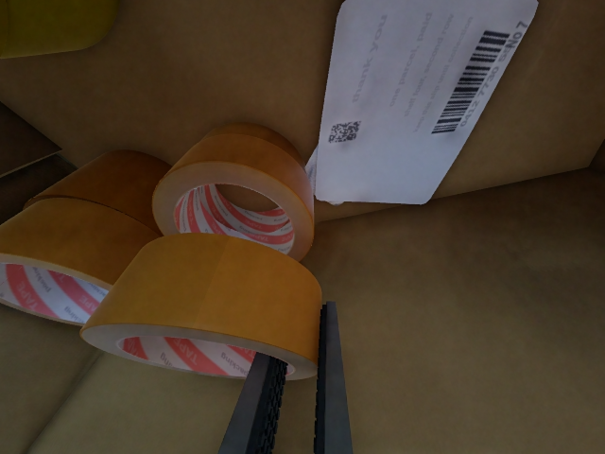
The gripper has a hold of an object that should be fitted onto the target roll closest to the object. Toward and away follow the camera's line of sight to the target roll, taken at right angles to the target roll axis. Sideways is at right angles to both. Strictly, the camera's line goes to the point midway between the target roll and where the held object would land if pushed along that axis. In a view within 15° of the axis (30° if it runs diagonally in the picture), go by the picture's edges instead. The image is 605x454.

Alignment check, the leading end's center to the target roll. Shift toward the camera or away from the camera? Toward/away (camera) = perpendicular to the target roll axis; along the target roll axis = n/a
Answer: toward

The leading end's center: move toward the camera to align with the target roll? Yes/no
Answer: yes

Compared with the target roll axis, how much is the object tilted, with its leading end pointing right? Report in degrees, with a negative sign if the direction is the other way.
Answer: 1

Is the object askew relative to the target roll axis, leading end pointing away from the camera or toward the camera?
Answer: toward

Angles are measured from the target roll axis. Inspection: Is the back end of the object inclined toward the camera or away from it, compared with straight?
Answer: The back end is inclined 4° away from the camera.
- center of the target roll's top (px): (236, 233)
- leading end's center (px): (234, 290)
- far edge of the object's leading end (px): (224, 317)
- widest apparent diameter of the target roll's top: 167 px
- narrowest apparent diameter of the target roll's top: 109 px
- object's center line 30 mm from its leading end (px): (216, 348)
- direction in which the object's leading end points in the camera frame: [0.07, -0.73, 0.68]
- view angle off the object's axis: 66°
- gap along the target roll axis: 34.6 mm
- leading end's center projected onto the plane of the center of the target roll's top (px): (247, 244)
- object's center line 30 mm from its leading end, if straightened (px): (218, 348)
